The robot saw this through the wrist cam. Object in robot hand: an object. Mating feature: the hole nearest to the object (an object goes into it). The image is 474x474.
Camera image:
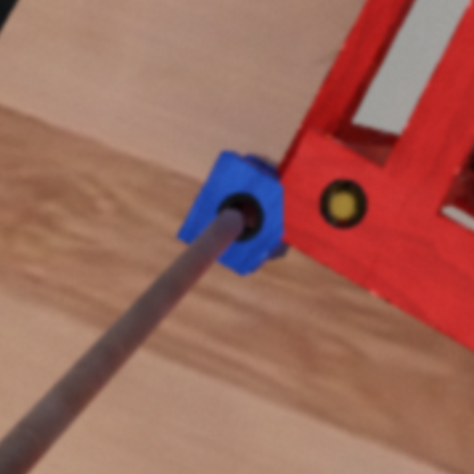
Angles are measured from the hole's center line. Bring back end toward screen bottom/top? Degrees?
Toward screen top, 14°
